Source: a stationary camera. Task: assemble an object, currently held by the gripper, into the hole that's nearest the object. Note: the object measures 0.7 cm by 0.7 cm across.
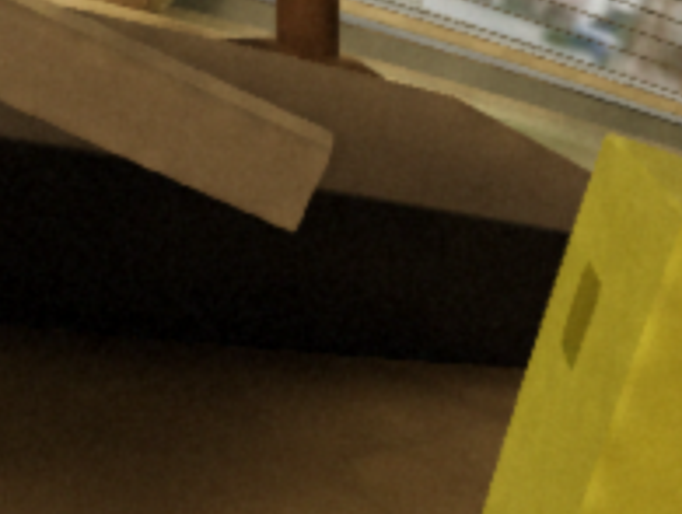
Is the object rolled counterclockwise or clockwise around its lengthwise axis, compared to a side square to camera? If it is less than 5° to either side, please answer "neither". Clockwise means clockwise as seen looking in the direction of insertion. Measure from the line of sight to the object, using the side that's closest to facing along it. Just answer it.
Clockwise
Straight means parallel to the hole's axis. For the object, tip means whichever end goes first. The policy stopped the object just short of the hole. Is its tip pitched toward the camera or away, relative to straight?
Its tip is pitched away from the camera.
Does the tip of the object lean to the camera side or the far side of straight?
It leans to the far side, by 9°.
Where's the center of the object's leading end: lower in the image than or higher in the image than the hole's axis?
Higher
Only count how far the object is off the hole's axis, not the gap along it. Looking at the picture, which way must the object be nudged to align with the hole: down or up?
Down
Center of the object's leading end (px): x=313, y=181
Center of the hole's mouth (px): x=579, y=314
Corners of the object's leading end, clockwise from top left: x=333, y=130, x=332, y=152, x=292, y=236, x=296, y=207
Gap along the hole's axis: 23.1 mm
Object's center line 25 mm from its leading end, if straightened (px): x=19, y=98
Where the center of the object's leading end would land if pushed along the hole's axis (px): x=596, y=261
